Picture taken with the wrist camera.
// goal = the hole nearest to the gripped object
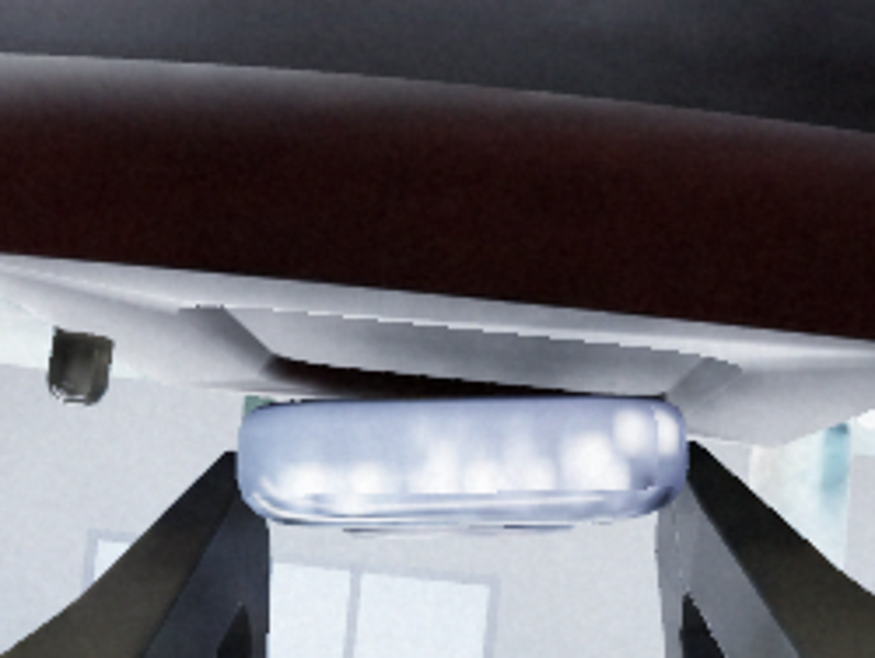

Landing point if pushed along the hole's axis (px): (461, 376)
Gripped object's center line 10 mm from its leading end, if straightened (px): (446, 521)
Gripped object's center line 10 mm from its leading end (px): (459, 521)
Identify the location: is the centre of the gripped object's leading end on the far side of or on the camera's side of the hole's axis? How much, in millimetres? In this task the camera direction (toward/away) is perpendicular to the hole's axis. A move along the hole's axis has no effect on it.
Can't tell exactly from this view: probably between 8.0 mm to the camera's side and 3.0 mm to the far side. A closer look or another angle would help.
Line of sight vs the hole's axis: 82°
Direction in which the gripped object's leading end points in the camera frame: [-0.03, -0.99, 0.12]
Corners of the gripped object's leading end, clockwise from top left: (224, 397), (703, 389), (617, 431), (284, 437)
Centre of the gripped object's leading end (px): (457, 417)
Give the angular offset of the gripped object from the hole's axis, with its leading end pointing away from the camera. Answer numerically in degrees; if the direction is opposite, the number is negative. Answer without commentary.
-1
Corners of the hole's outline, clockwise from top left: (152, 298), (763, 360), (669, 427), (267, 386)
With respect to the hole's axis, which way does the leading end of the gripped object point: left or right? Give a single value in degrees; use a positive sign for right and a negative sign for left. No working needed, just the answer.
-7
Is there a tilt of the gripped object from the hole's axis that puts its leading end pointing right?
No
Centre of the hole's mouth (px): (462, 376)
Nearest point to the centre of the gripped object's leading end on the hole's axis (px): (457, 417)
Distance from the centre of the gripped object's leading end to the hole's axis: 0.4 mm
